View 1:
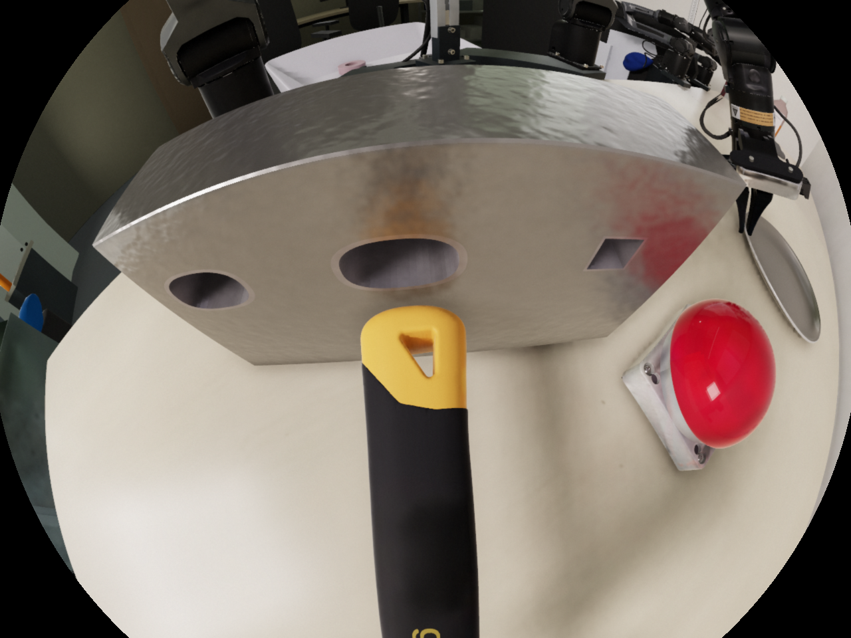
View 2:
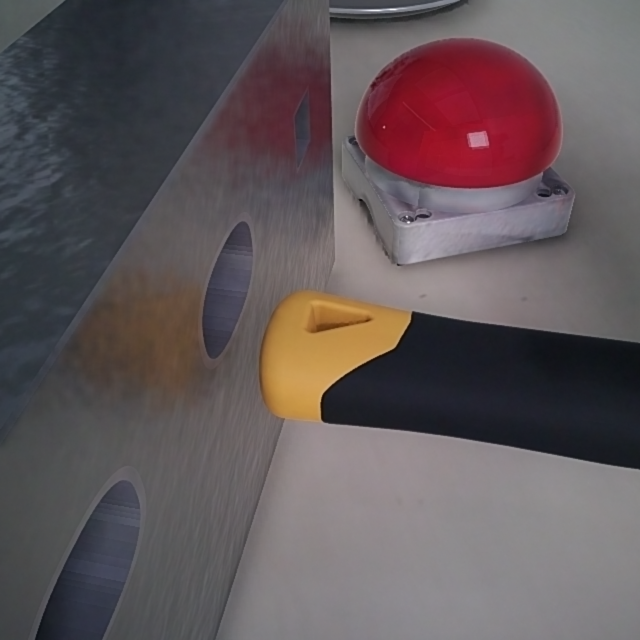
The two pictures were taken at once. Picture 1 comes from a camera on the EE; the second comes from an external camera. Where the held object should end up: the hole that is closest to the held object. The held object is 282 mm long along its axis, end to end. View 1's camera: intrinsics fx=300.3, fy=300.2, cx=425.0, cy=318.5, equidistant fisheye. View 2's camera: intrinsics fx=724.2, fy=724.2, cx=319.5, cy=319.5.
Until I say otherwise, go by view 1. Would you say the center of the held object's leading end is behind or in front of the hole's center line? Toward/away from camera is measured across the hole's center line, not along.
Behind
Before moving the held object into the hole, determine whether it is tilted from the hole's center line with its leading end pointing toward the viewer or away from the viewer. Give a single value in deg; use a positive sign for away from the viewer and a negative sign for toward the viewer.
-1
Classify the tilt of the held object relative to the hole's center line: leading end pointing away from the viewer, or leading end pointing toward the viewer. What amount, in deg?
Toward, 1°
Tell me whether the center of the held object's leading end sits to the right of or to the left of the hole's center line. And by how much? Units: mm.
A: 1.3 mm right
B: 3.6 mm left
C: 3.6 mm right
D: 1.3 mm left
C
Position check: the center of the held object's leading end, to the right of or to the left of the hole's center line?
Right
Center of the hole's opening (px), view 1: (399, 265)
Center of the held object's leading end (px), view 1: (412, 315)
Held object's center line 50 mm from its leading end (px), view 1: (421, 461)
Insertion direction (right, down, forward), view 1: [-0.06, -0.90, 0.44]
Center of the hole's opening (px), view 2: (229, 287)
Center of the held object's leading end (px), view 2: (267, 348)
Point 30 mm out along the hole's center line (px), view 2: (356, 303)
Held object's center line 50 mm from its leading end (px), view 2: (465, 375)
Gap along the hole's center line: 6.8 mm
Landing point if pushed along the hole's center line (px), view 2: (241, 345)
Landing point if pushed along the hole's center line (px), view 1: (411, 299)
